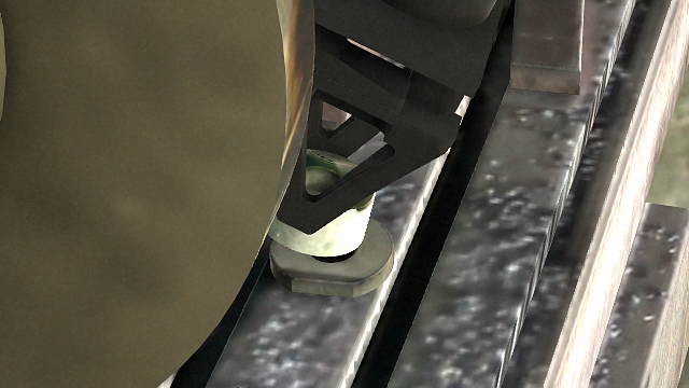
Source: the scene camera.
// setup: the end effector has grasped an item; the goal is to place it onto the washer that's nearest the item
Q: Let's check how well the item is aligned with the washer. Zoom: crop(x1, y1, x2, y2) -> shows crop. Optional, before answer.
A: crop(150, 78, 460, 388)
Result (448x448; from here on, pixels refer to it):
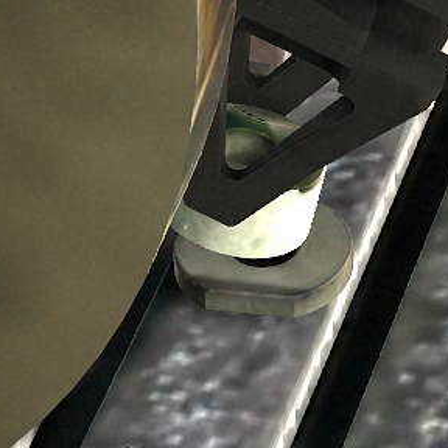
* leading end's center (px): (232, 212)
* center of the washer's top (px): (263, 244)
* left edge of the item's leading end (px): (155, 200)
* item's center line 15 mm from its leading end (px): (245, 165)
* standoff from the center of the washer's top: 0.008 m
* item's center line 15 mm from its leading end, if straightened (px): (230, 166)
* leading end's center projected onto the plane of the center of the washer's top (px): (233, 238)
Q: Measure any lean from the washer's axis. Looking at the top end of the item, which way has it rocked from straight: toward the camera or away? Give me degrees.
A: Away from the camera, 3.6°
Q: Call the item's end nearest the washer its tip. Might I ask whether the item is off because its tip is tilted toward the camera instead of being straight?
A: Yes
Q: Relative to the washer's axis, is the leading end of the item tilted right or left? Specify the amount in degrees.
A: 14.5° left
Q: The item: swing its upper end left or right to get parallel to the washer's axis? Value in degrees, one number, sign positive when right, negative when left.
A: -14.5
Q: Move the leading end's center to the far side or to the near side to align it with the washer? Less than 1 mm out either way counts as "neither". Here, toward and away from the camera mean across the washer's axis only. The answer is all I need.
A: near side
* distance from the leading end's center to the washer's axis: 0.008 m
